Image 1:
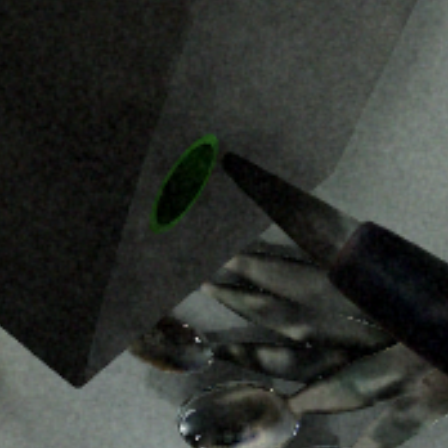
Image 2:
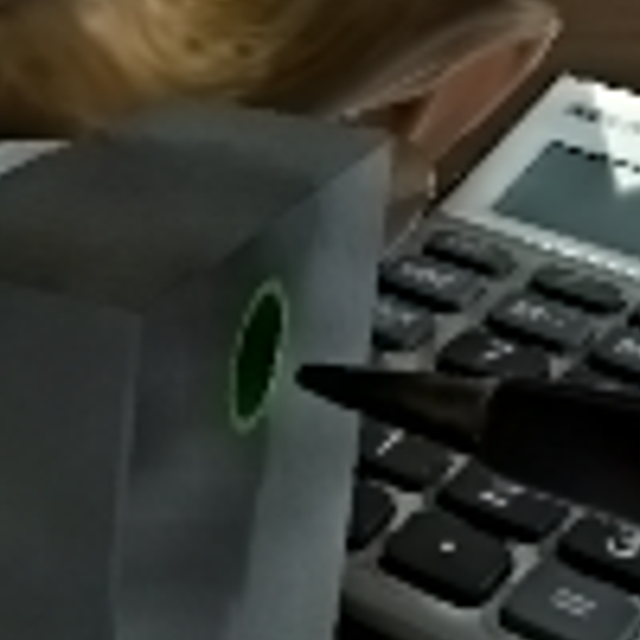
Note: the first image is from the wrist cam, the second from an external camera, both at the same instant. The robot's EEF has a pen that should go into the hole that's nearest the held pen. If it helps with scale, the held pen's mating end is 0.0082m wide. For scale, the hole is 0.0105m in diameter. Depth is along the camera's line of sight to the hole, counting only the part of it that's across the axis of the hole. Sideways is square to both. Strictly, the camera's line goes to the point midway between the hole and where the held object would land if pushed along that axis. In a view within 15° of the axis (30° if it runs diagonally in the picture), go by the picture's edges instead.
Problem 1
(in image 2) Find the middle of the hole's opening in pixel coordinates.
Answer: [258, 355]
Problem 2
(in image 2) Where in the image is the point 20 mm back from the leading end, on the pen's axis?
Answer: [534, 434]
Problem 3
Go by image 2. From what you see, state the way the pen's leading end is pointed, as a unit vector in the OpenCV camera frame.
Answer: [-0.86, -0.18, 0.48]
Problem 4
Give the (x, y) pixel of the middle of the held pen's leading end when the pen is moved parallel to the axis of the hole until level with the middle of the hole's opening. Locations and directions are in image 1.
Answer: [208, 147]
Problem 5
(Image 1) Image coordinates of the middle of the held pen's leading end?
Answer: [223, 156]
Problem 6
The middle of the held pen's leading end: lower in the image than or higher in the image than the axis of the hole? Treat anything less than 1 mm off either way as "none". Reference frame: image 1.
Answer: higher
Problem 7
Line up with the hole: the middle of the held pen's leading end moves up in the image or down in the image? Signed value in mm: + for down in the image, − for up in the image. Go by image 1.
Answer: 5
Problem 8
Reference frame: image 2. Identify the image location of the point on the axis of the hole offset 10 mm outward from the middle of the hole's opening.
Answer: [378, 383]
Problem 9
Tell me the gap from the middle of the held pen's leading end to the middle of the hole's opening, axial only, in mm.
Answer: 2 mm
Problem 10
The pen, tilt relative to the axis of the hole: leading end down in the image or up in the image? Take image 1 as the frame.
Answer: up
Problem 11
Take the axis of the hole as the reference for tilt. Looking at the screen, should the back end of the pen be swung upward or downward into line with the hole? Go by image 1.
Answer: upward
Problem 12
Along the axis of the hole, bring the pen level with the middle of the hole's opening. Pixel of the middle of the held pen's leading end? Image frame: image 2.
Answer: [272, 368]
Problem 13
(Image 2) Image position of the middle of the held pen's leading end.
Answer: [296, 373]
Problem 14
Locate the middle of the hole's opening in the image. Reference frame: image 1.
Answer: [185, 184]
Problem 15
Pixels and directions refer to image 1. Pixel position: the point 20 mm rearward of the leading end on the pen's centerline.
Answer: [372, 268]
